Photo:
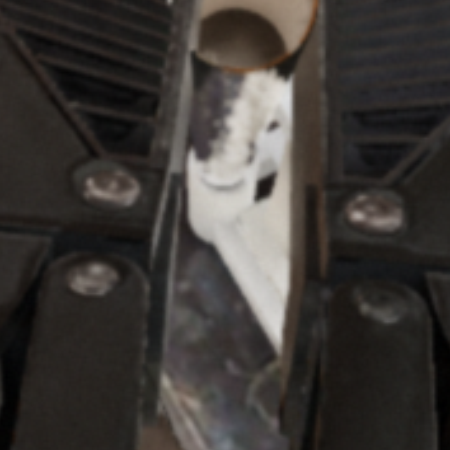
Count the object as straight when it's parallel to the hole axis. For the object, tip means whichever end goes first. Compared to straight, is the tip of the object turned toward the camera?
No
